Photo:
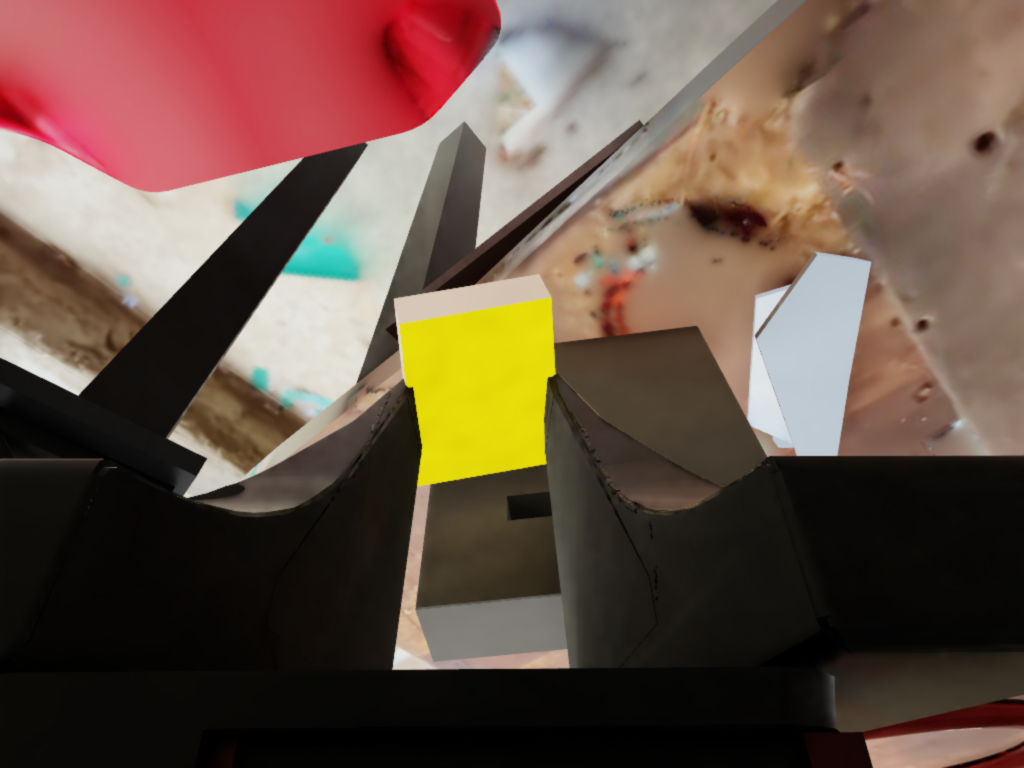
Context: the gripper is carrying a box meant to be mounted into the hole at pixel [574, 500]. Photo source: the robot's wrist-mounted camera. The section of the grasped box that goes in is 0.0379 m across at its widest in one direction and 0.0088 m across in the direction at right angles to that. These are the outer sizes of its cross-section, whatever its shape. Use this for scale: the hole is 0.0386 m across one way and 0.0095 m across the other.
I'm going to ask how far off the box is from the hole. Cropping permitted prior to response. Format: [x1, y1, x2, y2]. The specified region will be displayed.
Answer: [280, 190, 720, 630]
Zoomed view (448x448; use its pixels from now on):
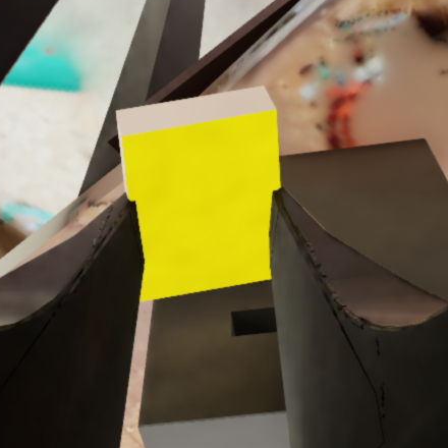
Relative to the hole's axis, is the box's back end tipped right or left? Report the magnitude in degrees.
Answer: right, 9.4°
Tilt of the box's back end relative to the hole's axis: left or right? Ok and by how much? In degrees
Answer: right, 9.4°
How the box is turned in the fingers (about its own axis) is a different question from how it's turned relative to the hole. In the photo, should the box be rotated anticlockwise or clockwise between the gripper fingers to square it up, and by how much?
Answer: It should be rotated 14.1° clockwise between the fingers.
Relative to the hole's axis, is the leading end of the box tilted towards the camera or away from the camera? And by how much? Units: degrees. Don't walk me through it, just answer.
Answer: away, 8.7°
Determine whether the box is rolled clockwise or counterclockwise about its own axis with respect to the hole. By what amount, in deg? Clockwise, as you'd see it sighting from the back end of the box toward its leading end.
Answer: counterclockwise, 13.3°
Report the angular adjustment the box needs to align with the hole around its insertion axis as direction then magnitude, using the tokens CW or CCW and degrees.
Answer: CW 13.3
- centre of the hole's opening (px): (300, 316)
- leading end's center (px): (210, 275)
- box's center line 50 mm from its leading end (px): (215, 115)
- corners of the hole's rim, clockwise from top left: (230, 311), (366, 297), (373, 321), (231, 336)
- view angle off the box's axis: 40.6°
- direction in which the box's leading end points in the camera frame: [-0.05, 0.74, 0.67]
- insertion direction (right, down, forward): [0.13, 0.82, 0.56]
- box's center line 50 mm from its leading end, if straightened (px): (174, 100)
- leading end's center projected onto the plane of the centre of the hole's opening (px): (221, 333)
